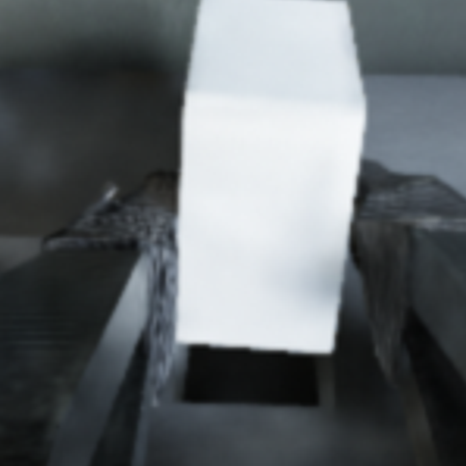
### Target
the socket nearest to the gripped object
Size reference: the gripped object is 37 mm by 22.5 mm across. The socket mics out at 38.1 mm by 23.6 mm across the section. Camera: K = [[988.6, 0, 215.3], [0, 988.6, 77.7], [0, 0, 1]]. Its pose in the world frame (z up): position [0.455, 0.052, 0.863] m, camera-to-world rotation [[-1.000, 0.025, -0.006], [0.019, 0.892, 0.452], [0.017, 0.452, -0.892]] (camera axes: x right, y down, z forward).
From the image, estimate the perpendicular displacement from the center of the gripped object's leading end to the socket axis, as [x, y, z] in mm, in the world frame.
[-0.1, 0.0, 0.0]
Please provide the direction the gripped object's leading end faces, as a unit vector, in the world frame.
[0.08, 1.00, 0.00]
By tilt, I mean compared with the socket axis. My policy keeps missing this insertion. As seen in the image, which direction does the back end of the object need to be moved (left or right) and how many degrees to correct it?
Left, 3 degrees
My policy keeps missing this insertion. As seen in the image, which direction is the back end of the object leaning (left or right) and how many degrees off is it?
Right, 3 degrees
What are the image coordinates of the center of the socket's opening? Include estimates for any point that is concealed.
(253, 314)
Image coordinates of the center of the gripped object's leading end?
(253, 271)
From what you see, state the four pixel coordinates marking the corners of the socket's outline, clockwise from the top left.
(186, 240), (321, 243), (337, 407), (169, 402)
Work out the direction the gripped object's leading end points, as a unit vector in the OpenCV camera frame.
[-0.06, 0.89, 0.45]
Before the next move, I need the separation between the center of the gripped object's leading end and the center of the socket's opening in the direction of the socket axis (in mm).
8.6 mm
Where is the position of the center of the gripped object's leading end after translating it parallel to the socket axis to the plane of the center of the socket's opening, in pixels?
(252, 314)
